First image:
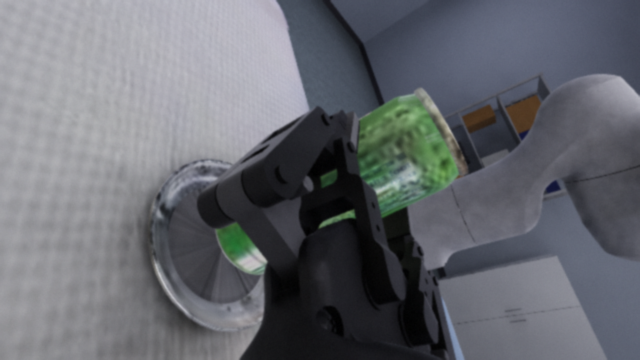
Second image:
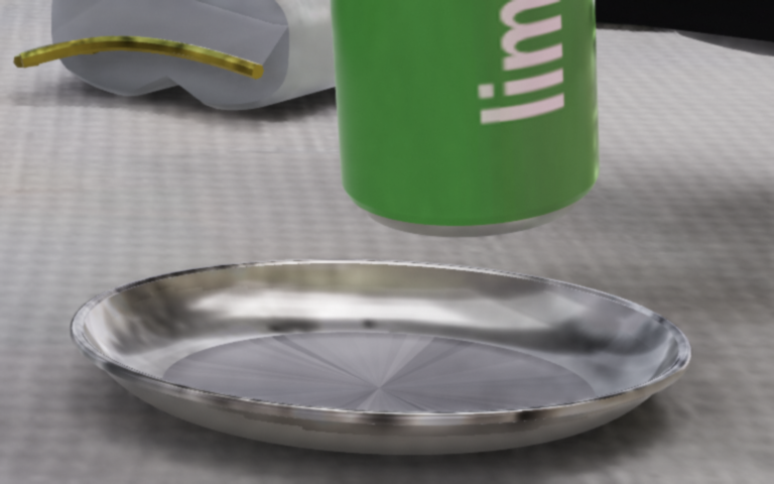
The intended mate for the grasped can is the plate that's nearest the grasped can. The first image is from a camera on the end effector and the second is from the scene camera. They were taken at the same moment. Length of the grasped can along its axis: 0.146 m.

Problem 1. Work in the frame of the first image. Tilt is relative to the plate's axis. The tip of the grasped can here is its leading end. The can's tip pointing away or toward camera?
toward
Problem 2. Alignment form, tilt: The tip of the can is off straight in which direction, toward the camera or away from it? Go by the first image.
The tip is off straight by 8.5° toward the camera.
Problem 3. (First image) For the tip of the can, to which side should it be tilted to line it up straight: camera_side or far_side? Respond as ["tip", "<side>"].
["tip", "far_side"]
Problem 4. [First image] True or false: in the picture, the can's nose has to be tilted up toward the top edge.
True
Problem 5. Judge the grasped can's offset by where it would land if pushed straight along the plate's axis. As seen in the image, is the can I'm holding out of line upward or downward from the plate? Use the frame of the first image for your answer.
downward
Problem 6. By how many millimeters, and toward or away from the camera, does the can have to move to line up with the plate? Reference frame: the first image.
21.5 mm away from the camera.
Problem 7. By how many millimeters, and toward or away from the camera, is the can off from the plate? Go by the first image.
21.5 mm toward the camera.
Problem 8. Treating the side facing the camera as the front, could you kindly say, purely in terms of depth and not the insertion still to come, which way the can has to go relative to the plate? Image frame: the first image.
Toward the back
